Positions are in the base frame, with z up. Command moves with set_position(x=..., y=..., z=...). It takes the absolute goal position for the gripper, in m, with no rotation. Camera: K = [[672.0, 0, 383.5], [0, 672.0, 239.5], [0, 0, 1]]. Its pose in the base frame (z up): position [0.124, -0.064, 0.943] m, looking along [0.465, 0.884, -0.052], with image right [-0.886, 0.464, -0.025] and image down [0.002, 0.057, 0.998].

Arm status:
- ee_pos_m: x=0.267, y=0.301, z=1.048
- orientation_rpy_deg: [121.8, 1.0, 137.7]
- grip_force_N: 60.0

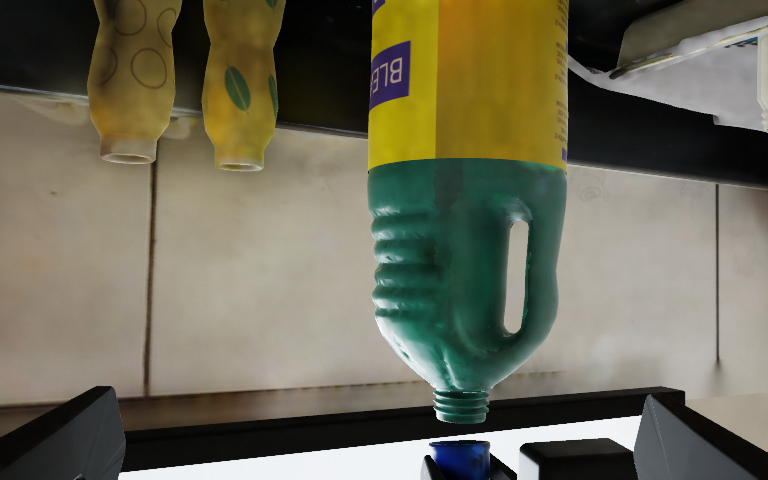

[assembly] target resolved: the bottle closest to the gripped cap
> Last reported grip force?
60.0 N
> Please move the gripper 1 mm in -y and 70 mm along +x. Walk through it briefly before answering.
Now at x=0.267, y=0.301, z=1.048
Move by x=0.070, y=-0.001, z=0.000
x: 0.267 + 0.070 = 0.337
y: 0.301 - 0.001 = 0.300
z: 1.048 + 0.000 = 1.048
So: set_position(x=0.337, y=0.300, z=1.048)
